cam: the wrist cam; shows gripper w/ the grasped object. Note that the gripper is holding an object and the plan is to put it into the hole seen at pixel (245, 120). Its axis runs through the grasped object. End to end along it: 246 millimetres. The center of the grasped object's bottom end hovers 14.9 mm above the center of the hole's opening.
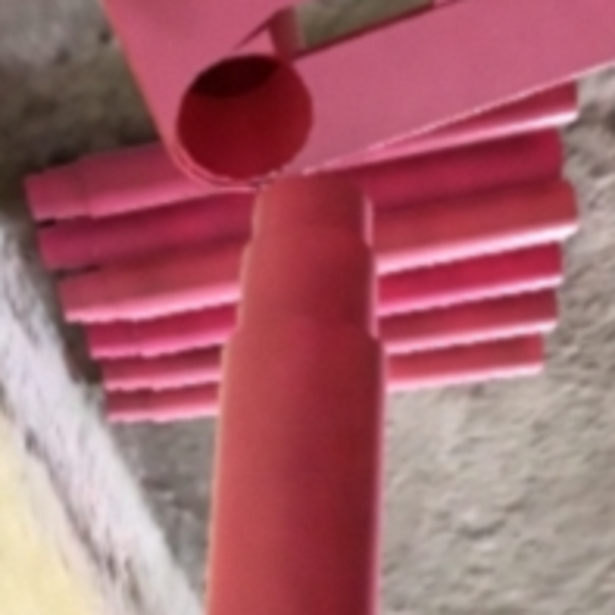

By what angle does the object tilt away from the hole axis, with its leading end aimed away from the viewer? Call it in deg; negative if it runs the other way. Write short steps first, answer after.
If it were straight, the object would be seen about 40° from end-on
It's seen about 57° from end-on
Its back end leans 57 - 40 = 17° away from the viewer, so its leading end points toward the viewer
So: -17
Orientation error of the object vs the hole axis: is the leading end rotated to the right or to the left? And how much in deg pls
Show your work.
Leading end at [313, 209]
50 mm back along its center line: [296, 519]
If it were straight, that would be at [384, 457]
The difference has a component of 102.9 px to the left
At about 7.21 px/mm, that's 102.9 / 7.21 = 14.3 mm
Its back end leans asin(14.3 / 50) = 17° that way, so its leading end points to the right
So: right, 17°
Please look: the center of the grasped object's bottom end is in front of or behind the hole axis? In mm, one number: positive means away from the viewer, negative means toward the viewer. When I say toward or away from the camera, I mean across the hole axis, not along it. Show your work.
Leading end at [313, 209], hole at [245, 120]
Gap along the axis ≈ 14.9 mm
Pushed straight in, it lands at [296, 147]
Its miss has a component of 41.4 px away from the viewer
Scale that way ≈ 5.65 px/mm
Offset = 41.4 / 5.65 = 7.3 mm
So: +7.3
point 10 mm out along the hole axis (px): [256, 161]
